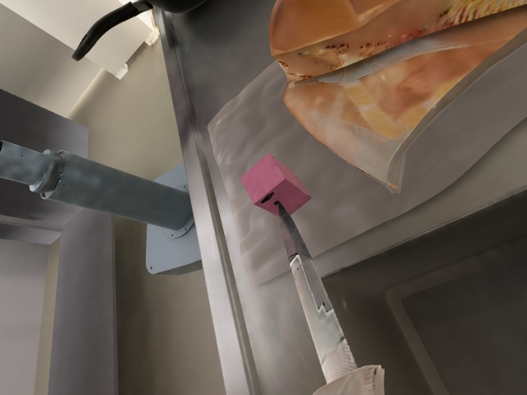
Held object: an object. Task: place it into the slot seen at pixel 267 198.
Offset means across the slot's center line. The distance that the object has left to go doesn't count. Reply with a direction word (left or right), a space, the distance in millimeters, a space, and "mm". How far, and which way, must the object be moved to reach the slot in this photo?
left 6.5 mm
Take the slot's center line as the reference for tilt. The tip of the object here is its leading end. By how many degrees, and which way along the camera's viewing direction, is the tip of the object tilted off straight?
19.7° away from the camera
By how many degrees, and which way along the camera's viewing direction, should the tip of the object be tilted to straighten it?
19.7° toward the camera
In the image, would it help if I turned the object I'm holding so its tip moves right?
No
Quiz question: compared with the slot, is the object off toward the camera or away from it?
Away from it
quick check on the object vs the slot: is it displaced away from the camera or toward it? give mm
away from the camera, 4.9 mm
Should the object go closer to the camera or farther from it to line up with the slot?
Closer
